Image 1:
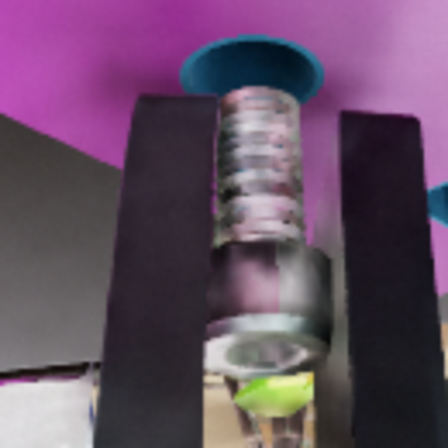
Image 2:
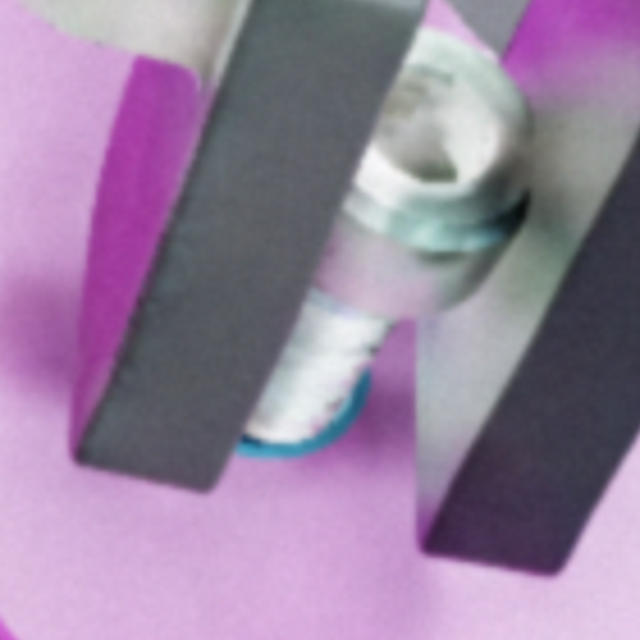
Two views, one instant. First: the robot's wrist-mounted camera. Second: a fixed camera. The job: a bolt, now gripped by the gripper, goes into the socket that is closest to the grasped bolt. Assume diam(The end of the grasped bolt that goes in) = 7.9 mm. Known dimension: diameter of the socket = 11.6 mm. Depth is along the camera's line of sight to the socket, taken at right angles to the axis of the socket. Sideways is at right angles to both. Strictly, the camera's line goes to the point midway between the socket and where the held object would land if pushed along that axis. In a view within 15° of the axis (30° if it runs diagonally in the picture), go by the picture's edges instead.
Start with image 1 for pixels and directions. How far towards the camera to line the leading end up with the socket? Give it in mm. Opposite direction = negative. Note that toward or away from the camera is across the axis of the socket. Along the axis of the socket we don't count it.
+2.7
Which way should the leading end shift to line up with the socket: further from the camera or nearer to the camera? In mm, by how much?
Nearer, 2.7 mm
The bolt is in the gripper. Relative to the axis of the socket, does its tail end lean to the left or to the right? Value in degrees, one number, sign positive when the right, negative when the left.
+1
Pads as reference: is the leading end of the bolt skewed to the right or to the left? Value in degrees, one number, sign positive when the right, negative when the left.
-2
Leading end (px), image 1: (256, 110)
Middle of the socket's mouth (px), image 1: (252, 77)
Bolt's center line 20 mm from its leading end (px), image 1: (263, 314)
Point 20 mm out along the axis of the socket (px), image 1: (255, 281)
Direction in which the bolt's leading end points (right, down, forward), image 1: [-0.01, -0.85, 0.53]
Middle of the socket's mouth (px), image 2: (251, 348)
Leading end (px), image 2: (269, 375)
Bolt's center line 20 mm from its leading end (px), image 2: (402, 164)
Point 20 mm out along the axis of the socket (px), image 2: (376, 139)
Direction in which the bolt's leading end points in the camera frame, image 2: [-0.31, 0.55, 0.78]
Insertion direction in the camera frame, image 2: [-0.29, 0.55, 0.78]
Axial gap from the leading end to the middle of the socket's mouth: 1.9 mm
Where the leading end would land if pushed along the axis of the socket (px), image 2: (257, 393)
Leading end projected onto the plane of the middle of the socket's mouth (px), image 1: (256, 93)
